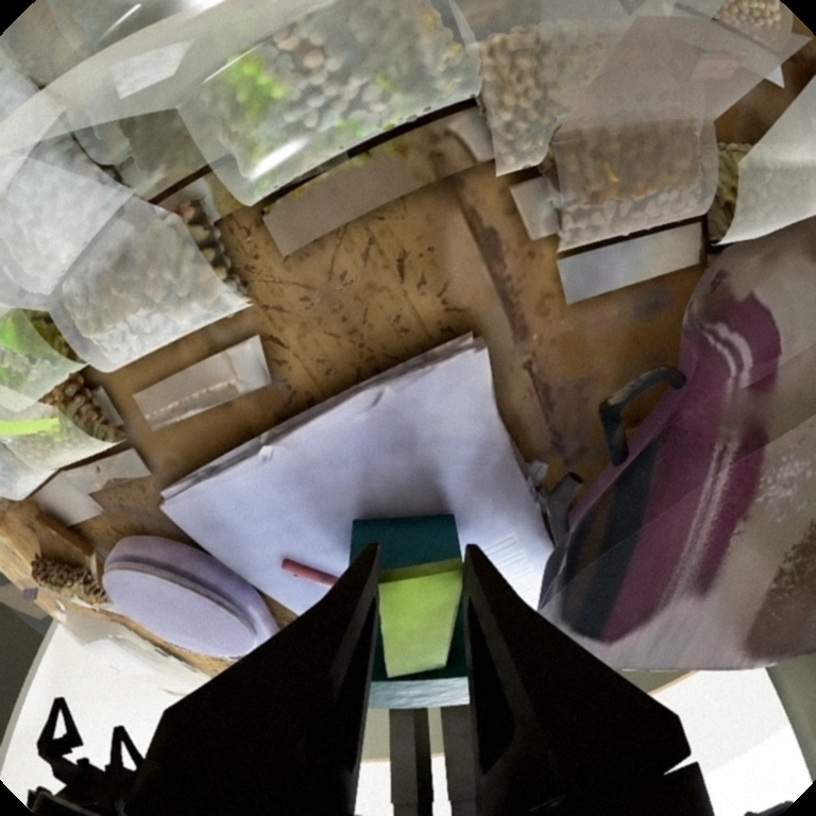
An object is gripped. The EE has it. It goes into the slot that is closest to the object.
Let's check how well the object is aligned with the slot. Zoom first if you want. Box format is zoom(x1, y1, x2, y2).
zoom(290, 550, 480, 740)
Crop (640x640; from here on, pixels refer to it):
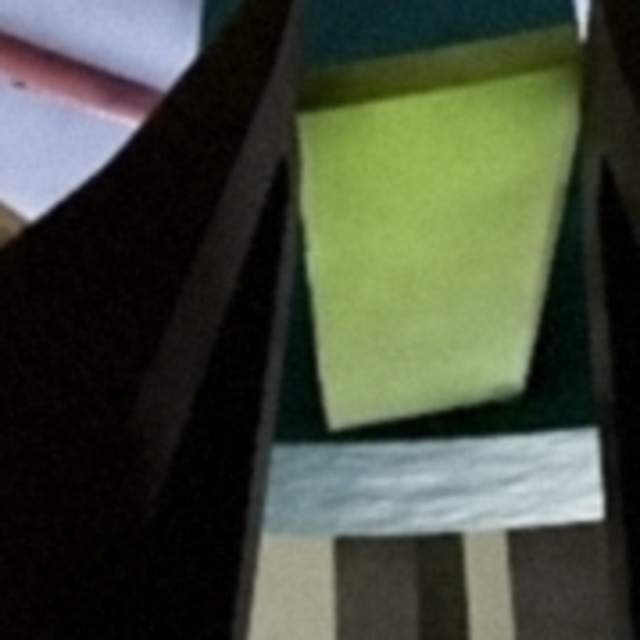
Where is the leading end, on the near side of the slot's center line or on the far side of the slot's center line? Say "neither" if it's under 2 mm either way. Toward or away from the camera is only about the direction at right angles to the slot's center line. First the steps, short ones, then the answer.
Leading end at (423, 397), slot at (439, 371)
Gap along the axis ≈ 0.8 mm
Pushed straight in, it lands at (423, 399)
Its miss has a component of 28.6 px to the near side
Scale that way ≈ 6.65 px/mm
Offset = 28.6 / 6.65 = 4.3 mm
So: Near side
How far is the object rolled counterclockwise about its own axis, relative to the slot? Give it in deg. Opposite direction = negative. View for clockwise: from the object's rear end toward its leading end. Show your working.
Across its leading end, its midline runs from (325, 414) to (518, 377)
Matched to the slot, that would run from (324, 399) to (521, 391)
So it's rolled about 10° counterclockwise
So: 10
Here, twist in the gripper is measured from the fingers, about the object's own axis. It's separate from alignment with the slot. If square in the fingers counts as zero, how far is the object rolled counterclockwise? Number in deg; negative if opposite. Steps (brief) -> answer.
Across its leading end, its midline runs from (325, 414) to (518, 377)
Square in the fingers, that would run from (324, 393) to (521, 397)
So it's rolled about 14° counterclockwise
So: 14
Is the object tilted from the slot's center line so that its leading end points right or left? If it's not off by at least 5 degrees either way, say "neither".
neither
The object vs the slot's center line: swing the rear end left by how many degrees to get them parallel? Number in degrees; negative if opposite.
1
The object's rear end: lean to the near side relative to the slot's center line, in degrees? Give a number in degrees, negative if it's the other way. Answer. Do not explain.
-1
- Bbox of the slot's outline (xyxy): [320, 328, 562, 410]
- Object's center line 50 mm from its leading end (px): (432, 217)
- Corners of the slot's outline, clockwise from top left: (320, 340), (553, 328), (562, 397), (320, 410)
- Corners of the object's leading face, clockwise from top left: (322, 399), (513, 362), (522, 392), (329, 430)
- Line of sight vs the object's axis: 22 degrees
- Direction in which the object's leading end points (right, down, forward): [0.00, 0.87, 0.49]
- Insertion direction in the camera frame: [0.01, 0.87, 0.50]
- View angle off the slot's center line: 22 degrees
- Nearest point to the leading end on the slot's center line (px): (439, 369)
